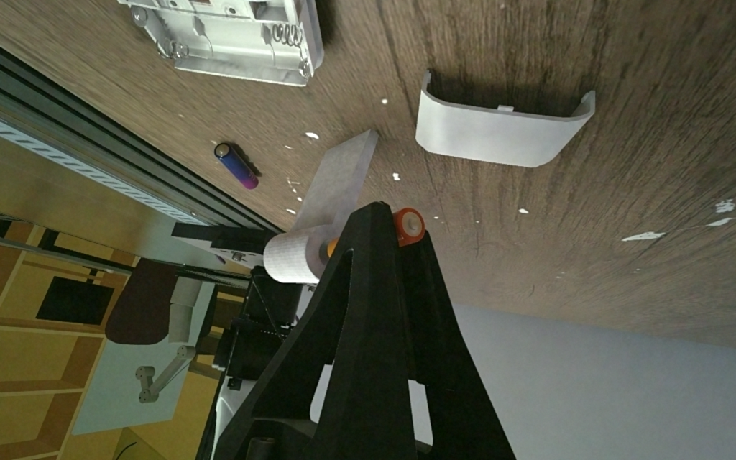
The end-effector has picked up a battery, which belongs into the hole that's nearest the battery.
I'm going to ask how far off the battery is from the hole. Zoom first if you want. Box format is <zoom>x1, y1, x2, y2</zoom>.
<zoom>280, 190, 380, 290</zoom>
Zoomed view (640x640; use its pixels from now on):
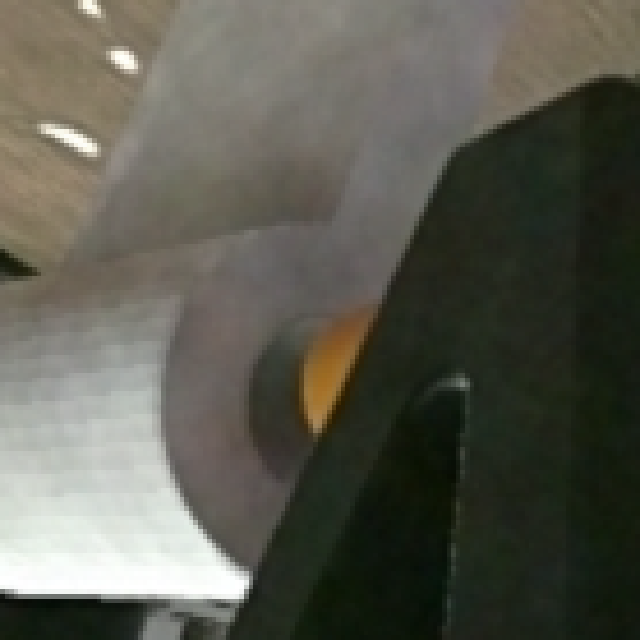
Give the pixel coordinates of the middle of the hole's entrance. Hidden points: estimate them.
(324, 408)
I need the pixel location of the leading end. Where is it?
(375, 393)
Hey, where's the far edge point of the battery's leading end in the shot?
(448, 386)
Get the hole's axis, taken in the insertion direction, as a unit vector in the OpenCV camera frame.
[-0.62, 0.10, 0.77]
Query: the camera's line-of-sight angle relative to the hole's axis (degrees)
33.1
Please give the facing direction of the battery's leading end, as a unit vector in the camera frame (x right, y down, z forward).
[-0.54, 0.22, 0.81]
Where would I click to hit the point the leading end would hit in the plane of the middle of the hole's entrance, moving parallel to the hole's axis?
(327, 398)
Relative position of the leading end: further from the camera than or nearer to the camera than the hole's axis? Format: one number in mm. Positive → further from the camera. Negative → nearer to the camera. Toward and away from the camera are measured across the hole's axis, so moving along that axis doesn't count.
0.3
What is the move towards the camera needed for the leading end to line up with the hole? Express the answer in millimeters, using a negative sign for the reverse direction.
0.3
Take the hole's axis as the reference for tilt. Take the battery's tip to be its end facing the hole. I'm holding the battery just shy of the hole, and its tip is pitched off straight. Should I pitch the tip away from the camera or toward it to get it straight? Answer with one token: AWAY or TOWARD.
TOWARD
